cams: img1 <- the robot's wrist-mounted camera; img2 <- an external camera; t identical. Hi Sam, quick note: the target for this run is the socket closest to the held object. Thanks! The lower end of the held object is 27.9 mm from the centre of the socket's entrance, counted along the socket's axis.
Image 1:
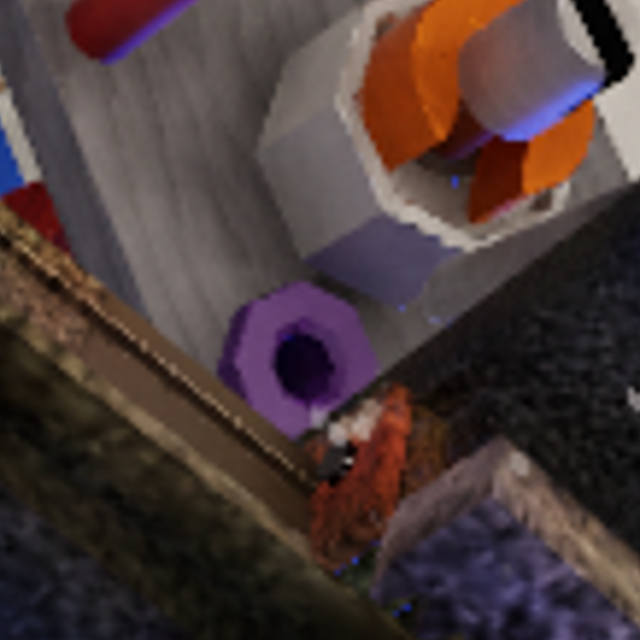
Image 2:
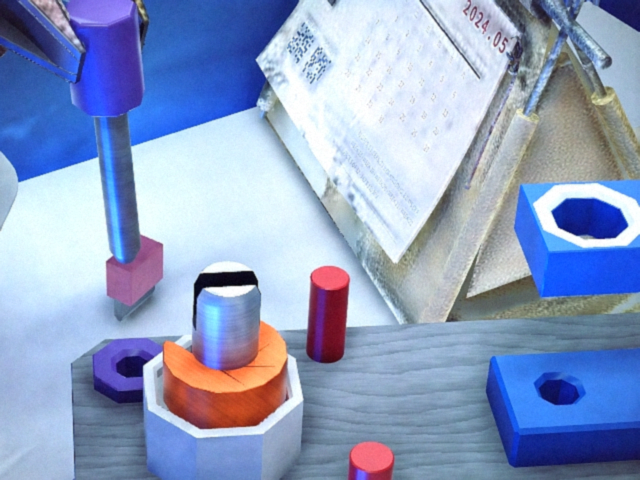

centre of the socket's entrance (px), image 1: [309, 363]
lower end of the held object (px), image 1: [434, 303]
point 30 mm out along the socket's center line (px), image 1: [459, 281]
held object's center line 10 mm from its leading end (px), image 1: [493, 278]
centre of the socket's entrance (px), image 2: [132, 363]
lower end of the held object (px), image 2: [126, 258]
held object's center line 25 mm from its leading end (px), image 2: [116, 165]
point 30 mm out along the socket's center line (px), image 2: [130, 257]
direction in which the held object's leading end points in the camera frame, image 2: [0.02, 0.79, 0.61]
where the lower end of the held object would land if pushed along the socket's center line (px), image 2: [128, 356]
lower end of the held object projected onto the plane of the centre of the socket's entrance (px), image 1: [295, 378]

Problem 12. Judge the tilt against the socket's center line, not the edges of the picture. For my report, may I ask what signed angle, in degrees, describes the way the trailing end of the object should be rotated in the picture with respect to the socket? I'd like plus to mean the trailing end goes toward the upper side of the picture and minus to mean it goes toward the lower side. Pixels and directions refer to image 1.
+4°

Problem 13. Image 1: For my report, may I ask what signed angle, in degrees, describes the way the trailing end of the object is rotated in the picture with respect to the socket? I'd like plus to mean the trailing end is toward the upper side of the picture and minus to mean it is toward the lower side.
-4°

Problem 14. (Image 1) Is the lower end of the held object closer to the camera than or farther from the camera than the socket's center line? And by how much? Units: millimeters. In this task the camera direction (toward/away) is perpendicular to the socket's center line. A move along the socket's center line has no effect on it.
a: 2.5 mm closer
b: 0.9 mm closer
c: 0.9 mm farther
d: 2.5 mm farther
a

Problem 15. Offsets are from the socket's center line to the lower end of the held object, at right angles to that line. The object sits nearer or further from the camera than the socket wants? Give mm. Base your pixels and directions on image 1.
Nearer, 2.5 mm.

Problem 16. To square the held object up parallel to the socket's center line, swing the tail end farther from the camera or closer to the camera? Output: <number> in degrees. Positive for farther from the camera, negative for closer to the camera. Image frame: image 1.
-1
